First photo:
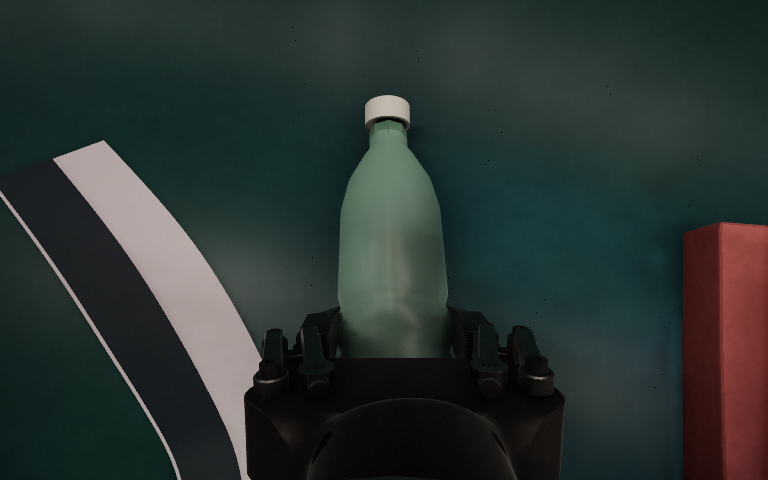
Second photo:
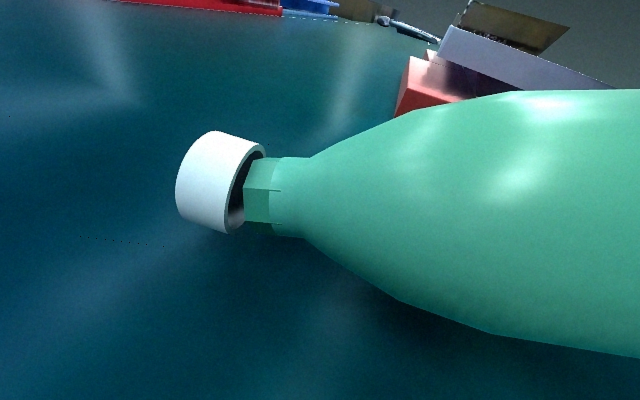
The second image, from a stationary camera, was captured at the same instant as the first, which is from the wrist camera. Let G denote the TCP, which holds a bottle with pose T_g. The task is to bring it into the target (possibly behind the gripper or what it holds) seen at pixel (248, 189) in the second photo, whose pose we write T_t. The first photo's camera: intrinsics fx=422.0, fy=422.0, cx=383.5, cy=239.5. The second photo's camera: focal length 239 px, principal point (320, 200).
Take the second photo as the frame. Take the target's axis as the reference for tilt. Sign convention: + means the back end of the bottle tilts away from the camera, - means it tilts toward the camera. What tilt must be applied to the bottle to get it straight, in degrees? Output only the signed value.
+11

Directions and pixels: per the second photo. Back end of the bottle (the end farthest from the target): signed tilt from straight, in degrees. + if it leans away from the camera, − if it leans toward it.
-11°

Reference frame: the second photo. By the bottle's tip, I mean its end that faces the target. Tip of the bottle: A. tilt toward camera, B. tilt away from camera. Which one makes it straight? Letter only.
A

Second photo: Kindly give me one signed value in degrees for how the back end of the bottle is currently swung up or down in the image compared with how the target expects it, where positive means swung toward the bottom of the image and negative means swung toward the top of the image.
-12°
